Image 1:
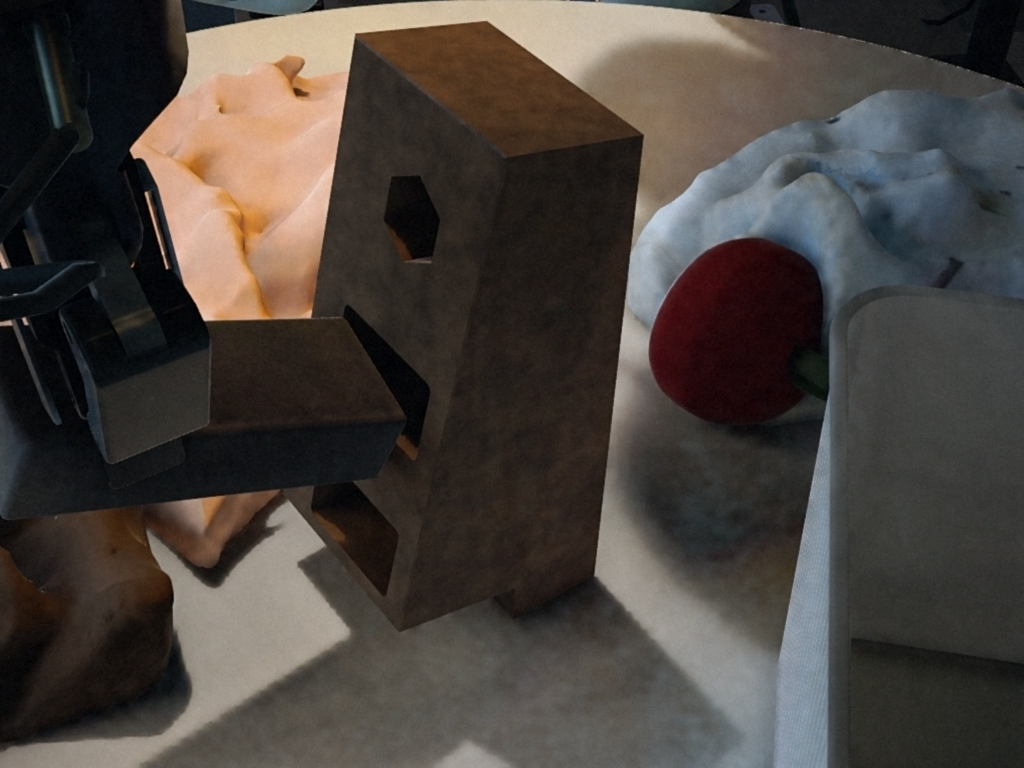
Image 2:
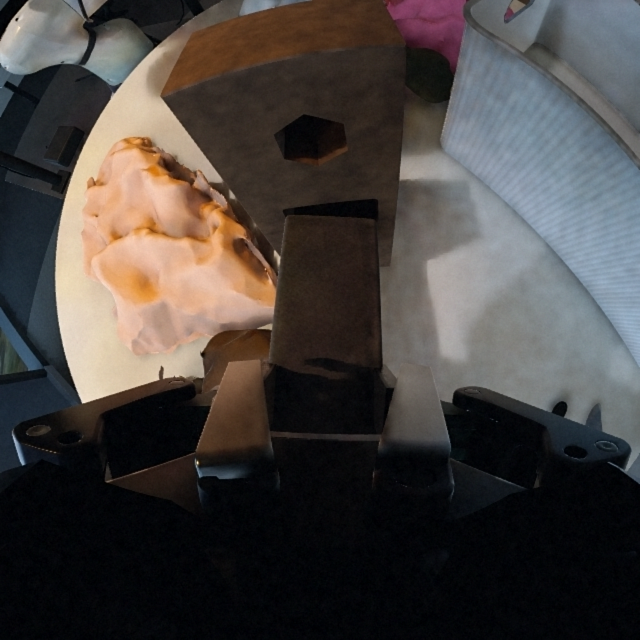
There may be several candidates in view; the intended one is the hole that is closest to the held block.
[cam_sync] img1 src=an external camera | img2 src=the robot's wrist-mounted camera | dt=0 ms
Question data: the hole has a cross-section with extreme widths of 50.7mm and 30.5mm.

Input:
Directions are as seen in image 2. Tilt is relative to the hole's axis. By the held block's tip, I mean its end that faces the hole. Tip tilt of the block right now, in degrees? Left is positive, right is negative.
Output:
-4°
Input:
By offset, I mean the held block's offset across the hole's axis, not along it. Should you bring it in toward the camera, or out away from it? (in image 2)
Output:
In toward the camera
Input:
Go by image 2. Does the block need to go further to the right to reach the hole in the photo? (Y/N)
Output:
Y
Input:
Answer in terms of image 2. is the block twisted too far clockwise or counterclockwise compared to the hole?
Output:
clockwise
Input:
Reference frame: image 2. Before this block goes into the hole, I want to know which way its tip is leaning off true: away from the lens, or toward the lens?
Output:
Away from the lens
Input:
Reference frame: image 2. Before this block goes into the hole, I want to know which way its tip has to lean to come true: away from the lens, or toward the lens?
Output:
Toward the lens
